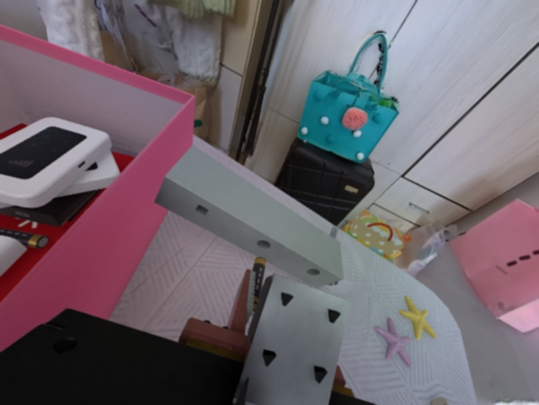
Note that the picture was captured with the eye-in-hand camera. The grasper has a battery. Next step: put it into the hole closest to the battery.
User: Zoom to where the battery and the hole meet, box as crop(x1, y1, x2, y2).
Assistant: crop(200, 200, 300, 300)
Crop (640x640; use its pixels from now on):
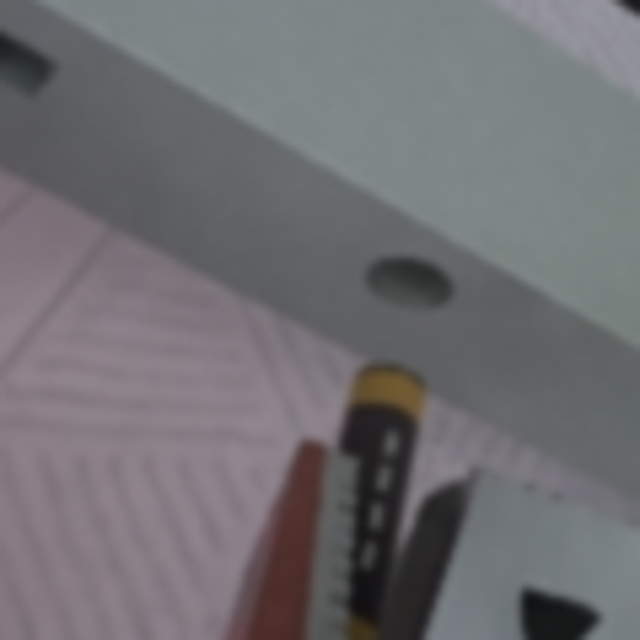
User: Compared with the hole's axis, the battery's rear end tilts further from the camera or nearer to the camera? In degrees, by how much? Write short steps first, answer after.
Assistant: Leading end at (390,386)
20 mm back along its center line: (361,520)
If it were straight, that would be at (358,528)
The difference has a component of 7.6 px nearer to the camera
At about 3.34 px/mm, that's 7.6 / 3.34 = 2.3 mm
Its rear end leans asin(2.3 / 20) = 7° that way, so its leading end points further from the camera
So: 7° nearer
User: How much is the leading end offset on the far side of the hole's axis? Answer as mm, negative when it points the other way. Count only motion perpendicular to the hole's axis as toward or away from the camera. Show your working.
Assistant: Leading end at (390,386), hole at (409,284)
Gap along the axis ≈ 19.7 mm
Pushed straight in, it lands at (416,266)
Its miss has a component of 18.9 px nearer to the camera
Scale that way ≈ 3.76 px/mm
Offset = 18.9 / 3.76 = 5.0 mm
So: -5.0
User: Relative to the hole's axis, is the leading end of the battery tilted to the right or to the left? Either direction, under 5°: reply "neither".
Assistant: neither
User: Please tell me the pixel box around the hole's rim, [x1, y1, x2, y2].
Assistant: [365, 257, 453, 309]
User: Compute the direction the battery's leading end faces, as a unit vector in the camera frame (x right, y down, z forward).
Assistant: [0.15, -0.61, 0.78]
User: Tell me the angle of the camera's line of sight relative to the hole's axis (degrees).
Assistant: 57
